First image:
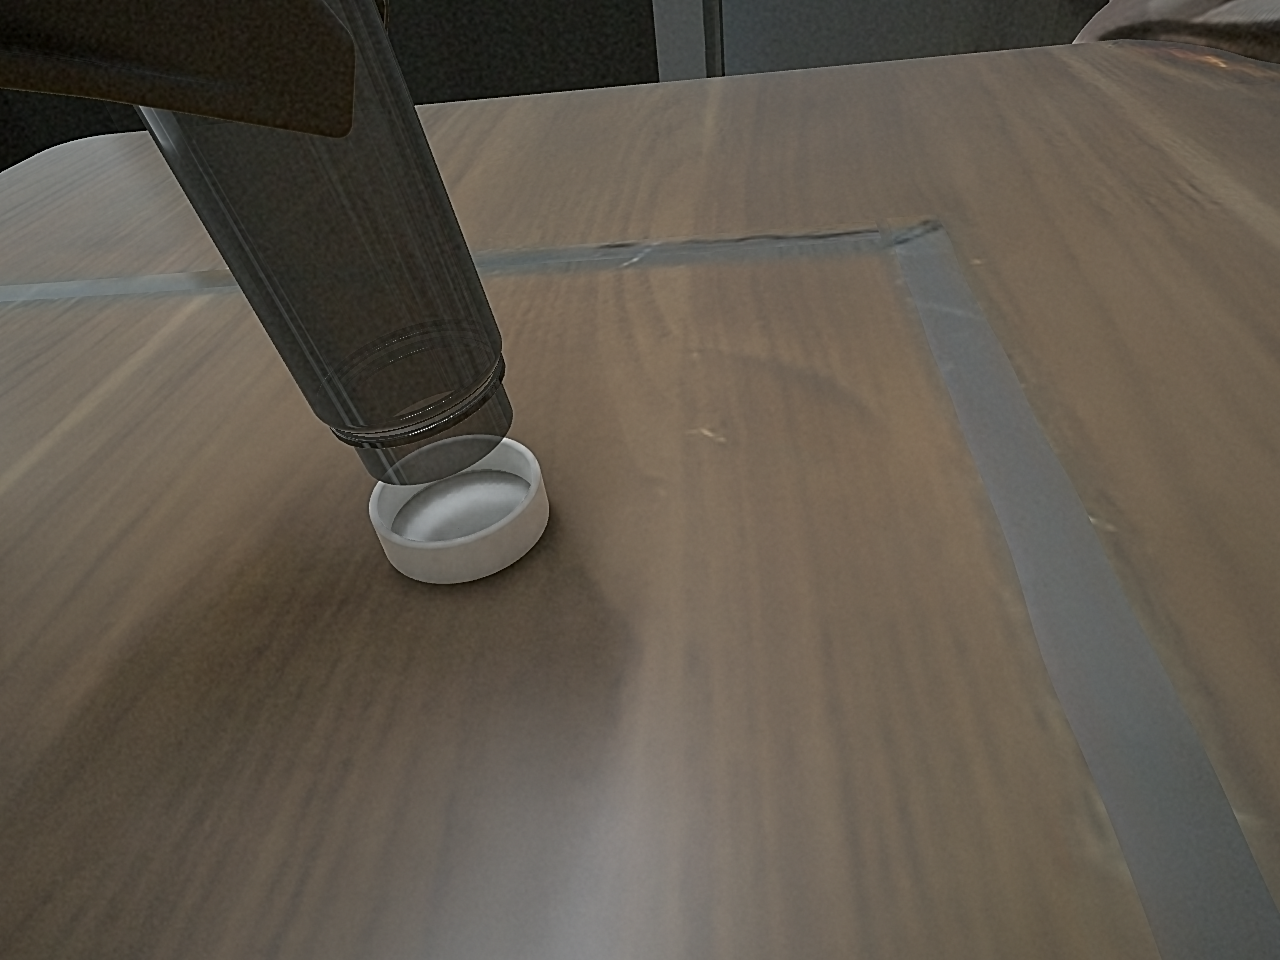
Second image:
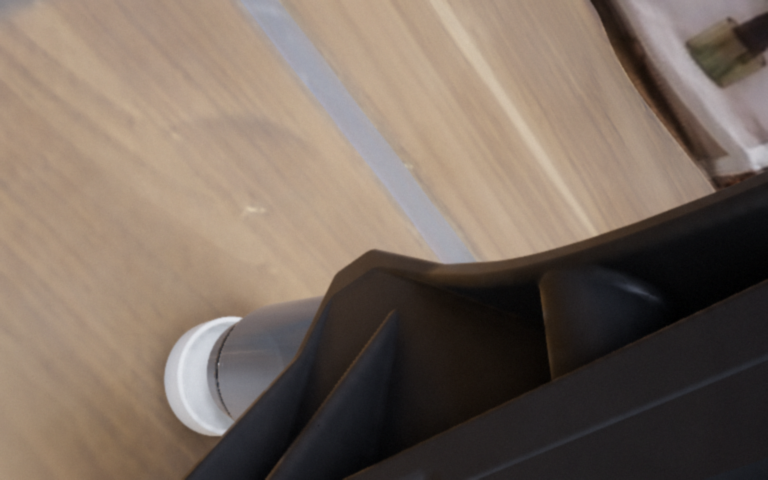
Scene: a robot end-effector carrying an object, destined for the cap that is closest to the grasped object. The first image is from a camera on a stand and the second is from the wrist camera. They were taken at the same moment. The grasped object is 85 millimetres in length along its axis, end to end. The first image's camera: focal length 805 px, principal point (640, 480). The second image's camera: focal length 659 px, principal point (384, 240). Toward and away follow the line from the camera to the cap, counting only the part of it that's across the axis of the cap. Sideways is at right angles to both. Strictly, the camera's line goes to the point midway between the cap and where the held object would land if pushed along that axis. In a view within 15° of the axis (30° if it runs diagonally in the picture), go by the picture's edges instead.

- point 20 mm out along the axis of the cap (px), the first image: (427, 405)
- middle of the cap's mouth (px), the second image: (234, 374)
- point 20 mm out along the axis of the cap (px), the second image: (268, 368)
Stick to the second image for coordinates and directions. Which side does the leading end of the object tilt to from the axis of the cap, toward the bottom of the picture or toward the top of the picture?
up
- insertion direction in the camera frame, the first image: [0.11, 0.76, 0.64]
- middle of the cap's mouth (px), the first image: (454, 485)
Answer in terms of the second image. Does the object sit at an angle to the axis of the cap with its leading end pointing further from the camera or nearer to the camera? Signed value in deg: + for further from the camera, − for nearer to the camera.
4
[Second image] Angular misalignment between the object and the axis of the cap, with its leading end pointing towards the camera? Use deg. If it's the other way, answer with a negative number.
-4
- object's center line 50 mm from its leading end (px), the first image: (319, 183)
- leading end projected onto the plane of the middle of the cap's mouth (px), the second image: (235, 373)
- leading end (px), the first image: (438, 433)
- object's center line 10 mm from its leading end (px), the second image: (272, 370)
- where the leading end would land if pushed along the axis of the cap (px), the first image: (456, 485)
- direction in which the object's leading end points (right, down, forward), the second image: [-0.59, 0.15, 0.79]
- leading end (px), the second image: (257, 370)
